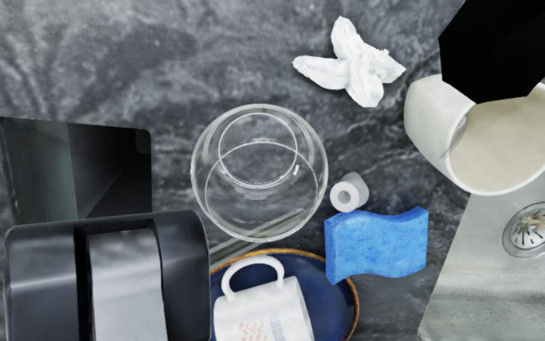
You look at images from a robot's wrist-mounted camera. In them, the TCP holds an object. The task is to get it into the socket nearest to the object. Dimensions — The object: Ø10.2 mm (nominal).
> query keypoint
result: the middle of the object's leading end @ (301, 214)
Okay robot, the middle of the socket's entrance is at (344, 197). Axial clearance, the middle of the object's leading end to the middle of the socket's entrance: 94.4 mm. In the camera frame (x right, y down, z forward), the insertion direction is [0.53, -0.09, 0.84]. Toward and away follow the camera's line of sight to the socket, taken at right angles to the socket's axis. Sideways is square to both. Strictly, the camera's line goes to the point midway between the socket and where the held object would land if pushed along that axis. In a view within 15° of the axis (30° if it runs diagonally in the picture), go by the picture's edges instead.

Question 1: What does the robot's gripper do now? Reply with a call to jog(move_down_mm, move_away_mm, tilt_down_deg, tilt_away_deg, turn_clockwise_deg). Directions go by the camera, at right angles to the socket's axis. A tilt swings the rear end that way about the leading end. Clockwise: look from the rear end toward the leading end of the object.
jog(0.3, 1.8, -2, 0, 0)
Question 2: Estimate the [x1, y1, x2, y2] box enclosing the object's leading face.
[295, 207, 307, 220]
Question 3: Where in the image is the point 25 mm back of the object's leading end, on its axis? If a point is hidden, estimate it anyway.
(285, 222)
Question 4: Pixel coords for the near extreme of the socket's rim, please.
(350, 194)
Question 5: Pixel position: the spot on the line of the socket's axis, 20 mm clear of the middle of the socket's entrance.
(336, 200)
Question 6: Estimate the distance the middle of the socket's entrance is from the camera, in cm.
36.3 cm
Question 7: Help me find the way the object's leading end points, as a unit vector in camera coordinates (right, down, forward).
[0.52, -0.12, 0.85]
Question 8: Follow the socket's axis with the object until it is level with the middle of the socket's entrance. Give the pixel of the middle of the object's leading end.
(345, 196)
